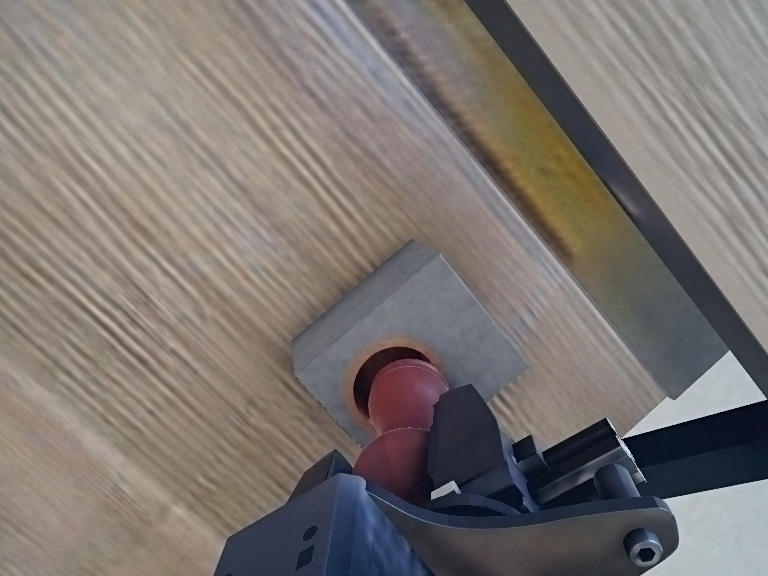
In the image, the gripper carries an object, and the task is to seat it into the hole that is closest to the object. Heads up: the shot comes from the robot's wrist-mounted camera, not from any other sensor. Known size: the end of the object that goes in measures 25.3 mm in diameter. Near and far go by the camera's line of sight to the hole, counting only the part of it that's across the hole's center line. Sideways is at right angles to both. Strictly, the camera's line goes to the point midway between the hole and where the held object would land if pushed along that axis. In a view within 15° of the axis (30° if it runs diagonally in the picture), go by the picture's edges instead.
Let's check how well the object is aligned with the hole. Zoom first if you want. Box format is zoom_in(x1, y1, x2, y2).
zoom_in(280, 320, 490, 530)
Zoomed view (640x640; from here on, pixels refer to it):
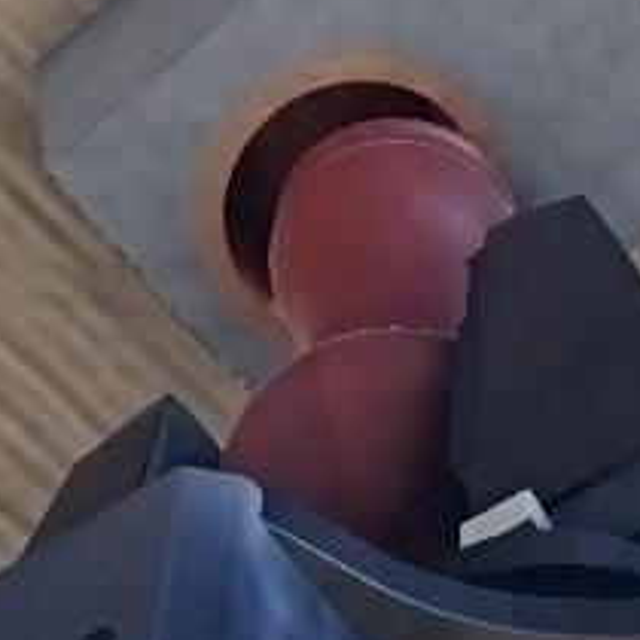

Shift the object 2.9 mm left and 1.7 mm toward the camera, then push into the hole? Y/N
No. Tilt the object's back end 14° right and 3° toward the camera, pivoting on its leading end. Then make that move, and push it straight in.

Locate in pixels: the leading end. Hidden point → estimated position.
(395, 223)

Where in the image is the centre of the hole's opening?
(356, 210)

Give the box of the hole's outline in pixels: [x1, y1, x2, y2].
[223, 80, 485, 336]

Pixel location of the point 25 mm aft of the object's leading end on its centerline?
(397, 354)

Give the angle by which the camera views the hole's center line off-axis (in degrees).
22°

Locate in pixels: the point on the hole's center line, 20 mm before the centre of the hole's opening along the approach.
(393, 277)

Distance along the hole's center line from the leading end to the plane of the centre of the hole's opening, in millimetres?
4.4 mm

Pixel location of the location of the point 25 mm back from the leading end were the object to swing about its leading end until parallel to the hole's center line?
(450, 313)

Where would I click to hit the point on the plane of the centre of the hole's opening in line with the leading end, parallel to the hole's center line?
(387, 209)

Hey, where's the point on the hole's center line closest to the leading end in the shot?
(363, 224)
